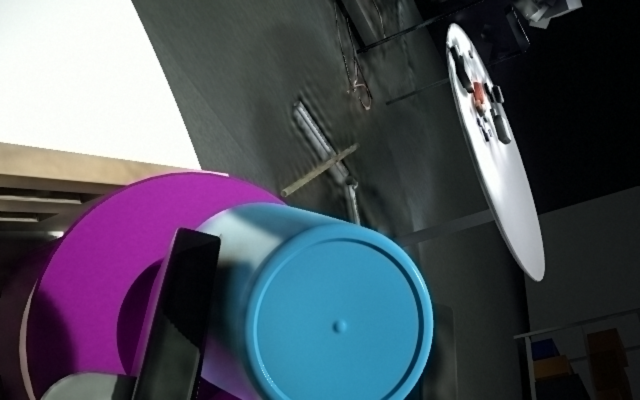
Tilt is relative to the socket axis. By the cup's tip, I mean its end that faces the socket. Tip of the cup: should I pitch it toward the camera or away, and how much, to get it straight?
Toward, 8°
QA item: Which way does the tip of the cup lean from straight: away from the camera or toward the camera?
The tip leans 8° away from the camera.
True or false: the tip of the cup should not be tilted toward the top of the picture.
True
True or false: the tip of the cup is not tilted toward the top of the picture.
False
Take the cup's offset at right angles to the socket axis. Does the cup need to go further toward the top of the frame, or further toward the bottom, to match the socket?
Further toward the bottom
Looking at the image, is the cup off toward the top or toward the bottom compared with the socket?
It's off toward the top of the image.
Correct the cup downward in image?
Yes
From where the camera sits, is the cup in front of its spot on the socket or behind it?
behind
